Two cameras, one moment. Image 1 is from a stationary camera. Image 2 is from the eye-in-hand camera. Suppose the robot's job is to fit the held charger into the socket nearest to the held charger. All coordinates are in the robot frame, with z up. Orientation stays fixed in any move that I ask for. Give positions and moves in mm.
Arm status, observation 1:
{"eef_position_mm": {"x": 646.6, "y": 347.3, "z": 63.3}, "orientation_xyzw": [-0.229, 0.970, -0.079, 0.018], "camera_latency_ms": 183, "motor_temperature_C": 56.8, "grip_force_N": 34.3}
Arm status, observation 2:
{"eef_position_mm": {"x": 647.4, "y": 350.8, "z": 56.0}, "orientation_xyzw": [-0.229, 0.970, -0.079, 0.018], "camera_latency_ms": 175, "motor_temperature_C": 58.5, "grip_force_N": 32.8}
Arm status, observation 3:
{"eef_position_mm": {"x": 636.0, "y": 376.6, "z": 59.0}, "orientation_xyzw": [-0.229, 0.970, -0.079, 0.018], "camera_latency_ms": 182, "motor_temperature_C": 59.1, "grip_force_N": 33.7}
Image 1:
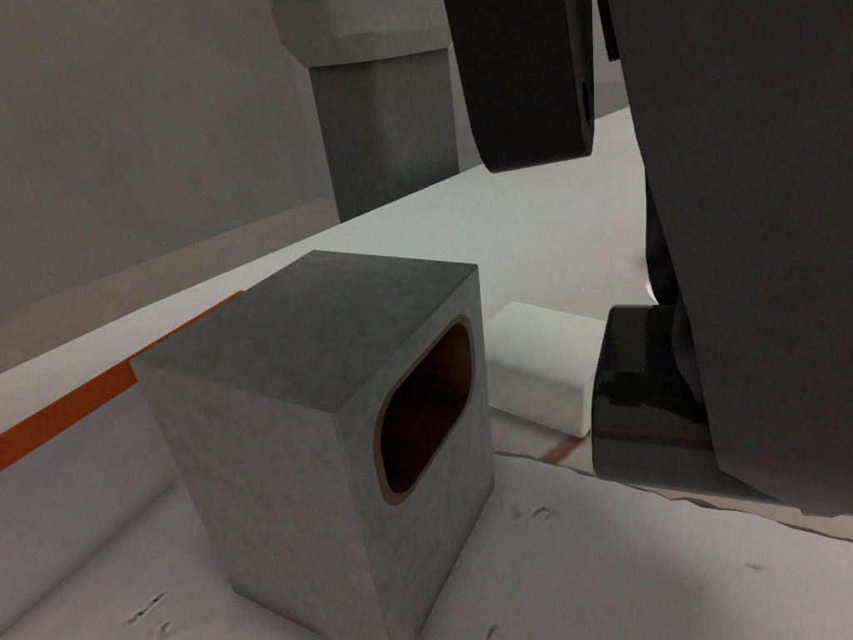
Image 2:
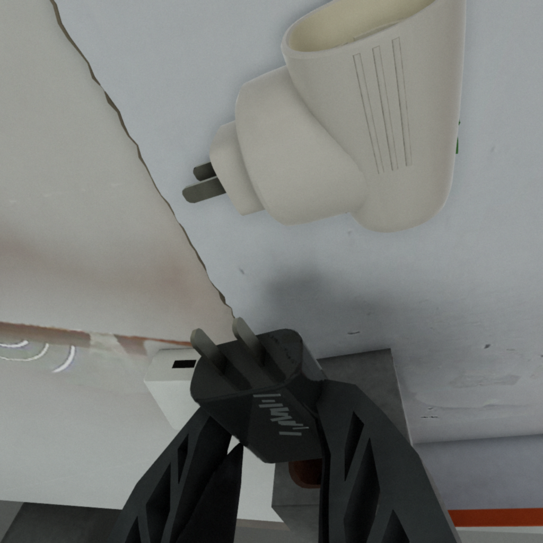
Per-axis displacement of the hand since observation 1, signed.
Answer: {"x": -10.6, "y": 29.3, "z": -4.3}

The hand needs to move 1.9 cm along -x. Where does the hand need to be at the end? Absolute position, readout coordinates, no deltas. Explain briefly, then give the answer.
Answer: Now at {"x": 636.0, "y": 376.6, "z": 59.0}
Move by {"x": -19.0, "y": 0.0, "z": 0.0}
x: 636.0 - 19.0 = 617.0
y: 376.6 + 0.0 = 376.6
z: 59.0 + 0.0 = 59.0
So: {"x": 617.0, "y": 376.6, "z": 59.0}
